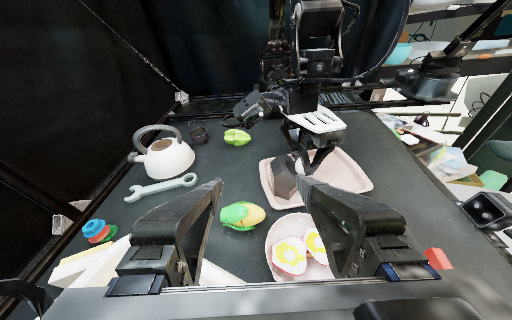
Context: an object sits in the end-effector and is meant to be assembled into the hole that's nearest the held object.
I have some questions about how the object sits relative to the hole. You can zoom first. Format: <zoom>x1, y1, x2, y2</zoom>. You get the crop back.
<zoom>250, 120, 350, 220</zoom>
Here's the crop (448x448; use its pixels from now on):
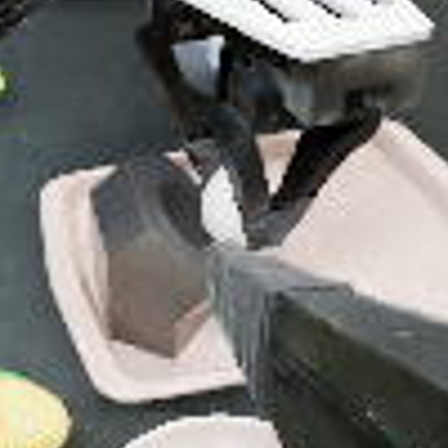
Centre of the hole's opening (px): (191, 217)
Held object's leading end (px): (209, 232)
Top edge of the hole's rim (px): (162, 181)
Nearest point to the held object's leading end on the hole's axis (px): (198, 212)
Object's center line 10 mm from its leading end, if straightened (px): (226, 219)
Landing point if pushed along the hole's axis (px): (202, 238)
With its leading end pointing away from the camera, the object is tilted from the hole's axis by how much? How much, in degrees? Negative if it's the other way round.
-12
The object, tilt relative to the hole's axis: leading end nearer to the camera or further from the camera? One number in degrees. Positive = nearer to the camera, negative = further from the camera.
12
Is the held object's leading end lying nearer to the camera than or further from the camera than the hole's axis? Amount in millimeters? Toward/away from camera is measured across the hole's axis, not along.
Unclear from this view: probably between 10.0 mm nearer and 10.0 mm further. A closer look or another angle would help.
